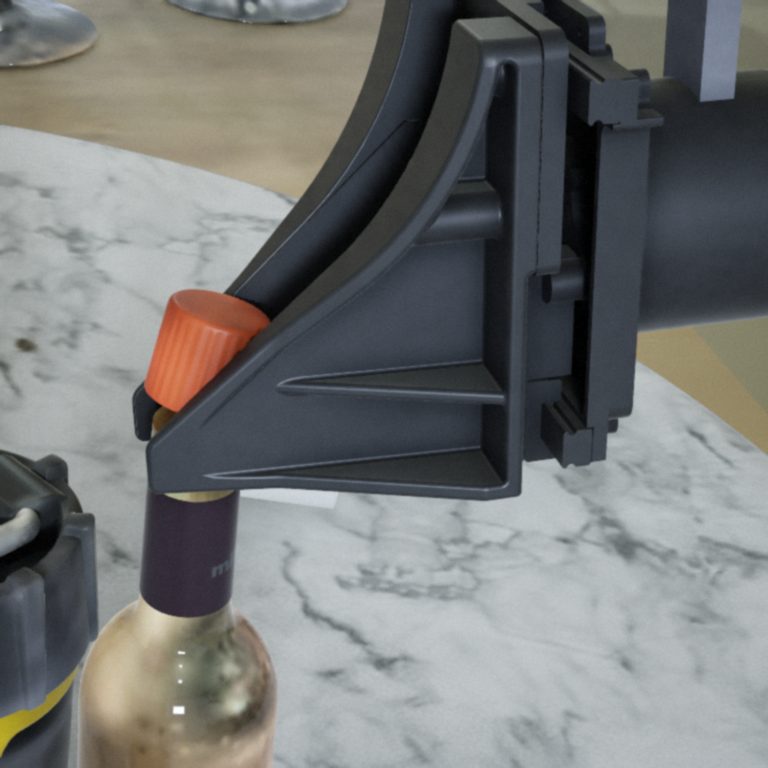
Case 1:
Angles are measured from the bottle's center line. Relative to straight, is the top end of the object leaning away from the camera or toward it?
It leans 8.9 degrees away from the camera.

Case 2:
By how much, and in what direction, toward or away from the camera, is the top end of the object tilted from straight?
8.9° away from the camera

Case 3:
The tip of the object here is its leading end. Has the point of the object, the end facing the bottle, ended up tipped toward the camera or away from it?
Toward the camera

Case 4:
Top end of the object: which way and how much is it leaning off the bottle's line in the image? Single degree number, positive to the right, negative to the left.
10.9°

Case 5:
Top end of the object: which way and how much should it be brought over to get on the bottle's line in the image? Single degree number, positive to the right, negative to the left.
-10.9°

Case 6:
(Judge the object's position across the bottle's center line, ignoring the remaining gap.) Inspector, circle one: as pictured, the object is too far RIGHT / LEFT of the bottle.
Left

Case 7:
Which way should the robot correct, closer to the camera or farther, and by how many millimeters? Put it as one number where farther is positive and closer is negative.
-2.1 mm

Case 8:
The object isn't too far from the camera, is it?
Yes, it is.
